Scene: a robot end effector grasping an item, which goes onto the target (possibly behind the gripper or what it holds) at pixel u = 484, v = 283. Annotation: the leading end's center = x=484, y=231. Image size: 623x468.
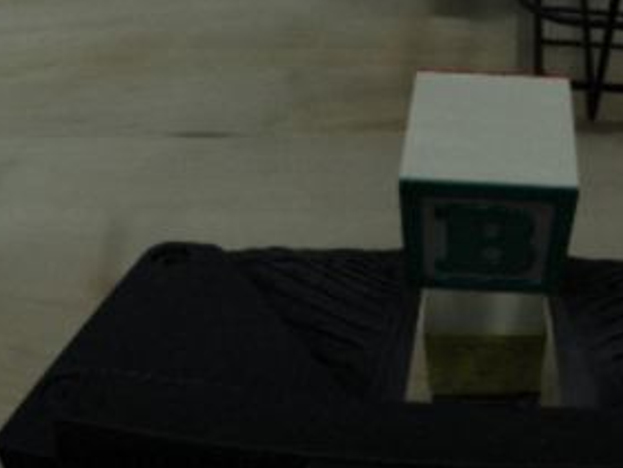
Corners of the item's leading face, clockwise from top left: x=420, y=175, x=553, y=182, x=558, y=295, x=405, y=287
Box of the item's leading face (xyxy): [405, 175, 558, 295]
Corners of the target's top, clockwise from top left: x=426, y=235, x=540, y=234, x=549, y=334, x=422, y=336
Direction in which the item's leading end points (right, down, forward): [-0.02, 0.71, 0.71]
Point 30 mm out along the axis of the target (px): x=486, y=200
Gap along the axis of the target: 31.0 mm
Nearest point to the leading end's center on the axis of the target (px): x=486, y=197
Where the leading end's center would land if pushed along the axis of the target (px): x=482, y=315

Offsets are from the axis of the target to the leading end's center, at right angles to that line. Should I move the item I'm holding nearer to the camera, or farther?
I should move it farther.

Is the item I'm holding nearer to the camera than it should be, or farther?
It's nearer than it should be.

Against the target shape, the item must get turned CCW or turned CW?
CCW

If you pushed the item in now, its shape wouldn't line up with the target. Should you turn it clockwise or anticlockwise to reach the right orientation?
Turn it anticlockwise.
